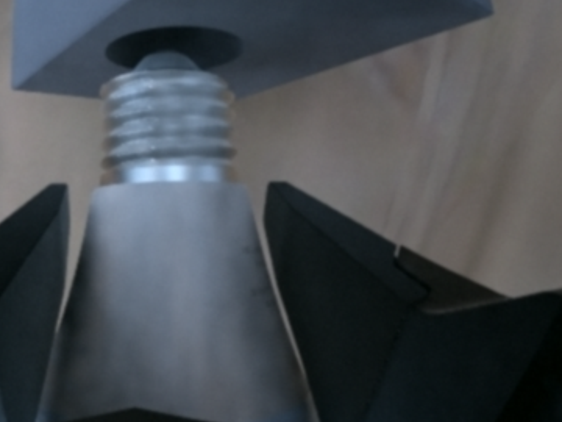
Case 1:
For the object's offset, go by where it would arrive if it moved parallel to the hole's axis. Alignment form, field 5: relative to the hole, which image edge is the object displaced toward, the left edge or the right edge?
Left edge
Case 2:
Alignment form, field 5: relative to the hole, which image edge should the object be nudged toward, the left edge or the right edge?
Right edge
